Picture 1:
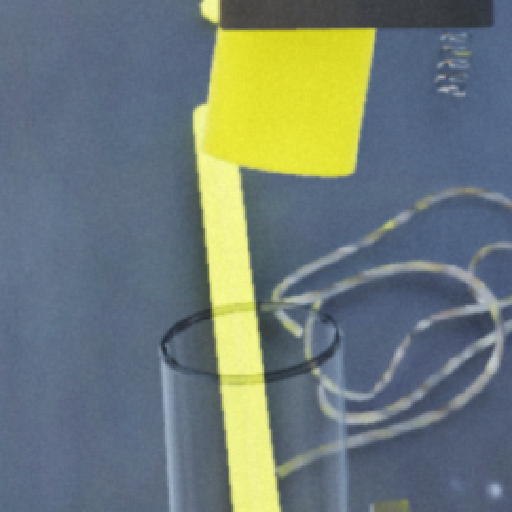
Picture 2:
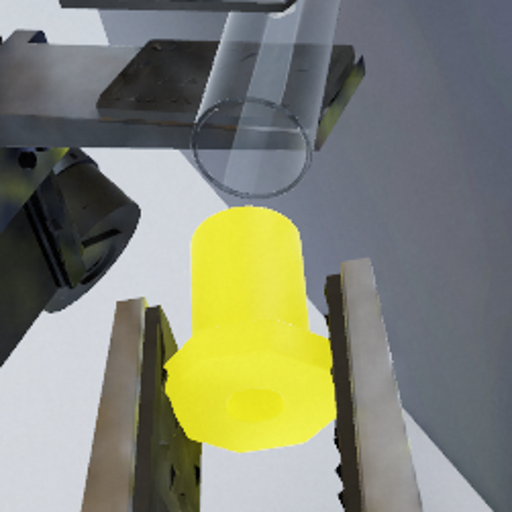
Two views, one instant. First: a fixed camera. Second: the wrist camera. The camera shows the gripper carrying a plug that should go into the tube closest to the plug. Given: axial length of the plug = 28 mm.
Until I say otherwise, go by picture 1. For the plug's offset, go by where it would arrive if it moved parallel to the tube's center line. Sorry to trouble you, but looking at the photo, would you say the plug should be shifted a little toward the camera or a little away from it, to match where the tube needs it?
toward
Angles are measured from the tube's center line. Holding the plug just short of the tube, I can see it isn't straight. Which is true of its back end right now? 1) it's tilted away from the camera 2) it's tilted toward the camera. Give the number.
1
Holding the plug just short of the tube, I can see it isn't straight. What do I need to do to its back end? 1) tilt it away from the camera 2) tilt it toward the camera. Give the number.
2
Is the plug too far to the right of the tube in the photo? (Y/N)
Y
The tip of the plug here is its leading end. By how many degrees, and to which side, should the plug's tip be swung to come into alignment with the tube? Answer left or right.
12 degrees, right
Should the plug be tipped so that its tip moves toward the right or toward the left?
Its tip should move toward the right.
